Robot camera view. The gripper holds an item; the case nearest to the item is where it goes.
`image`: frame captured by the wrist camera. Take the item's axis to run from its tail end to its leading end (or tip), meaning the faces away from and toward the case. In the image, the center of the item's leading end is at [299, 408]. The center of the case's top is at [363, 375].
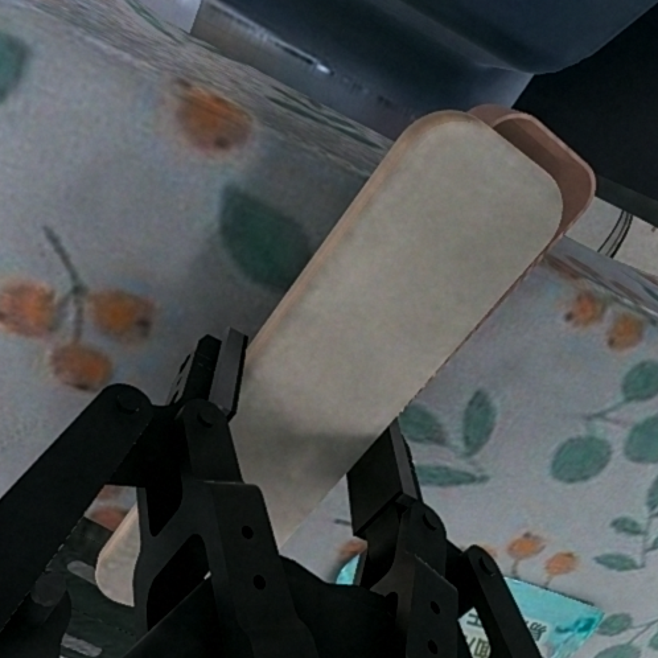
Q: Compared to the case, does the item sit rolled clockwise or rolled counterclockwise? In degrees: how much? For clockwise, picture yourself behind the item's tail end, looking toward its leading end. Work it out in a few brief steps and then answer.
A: Across its leading end, its midline runs from [227, 375] to [364, 438]
Matched to the case, that would run from [228, 373] to [362, 439]
So it's rolled about 1° counterclockwise
=> 1° counterclockwise
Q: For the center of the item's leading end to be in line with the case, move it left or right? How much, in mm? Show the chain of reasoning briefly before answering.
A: Leading end at [299, 408], case at [363, 375]
Gap along the axis ≈ 12.4 mm
Pushed straight on, it lands at [296, 383]
Its miss has a component of 67.3 px left
Scale that way ≈ 2.93 px/mm
Offset = 67.3 / 2.93 = 23.0 mm
=> 23.0 mm right
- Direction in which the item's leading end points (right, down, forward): [-0.12, -0.42, 0.90]
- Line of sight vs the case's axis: 39°
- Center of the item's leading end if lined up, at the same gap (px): [370, 398]
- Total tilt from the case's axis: 0°
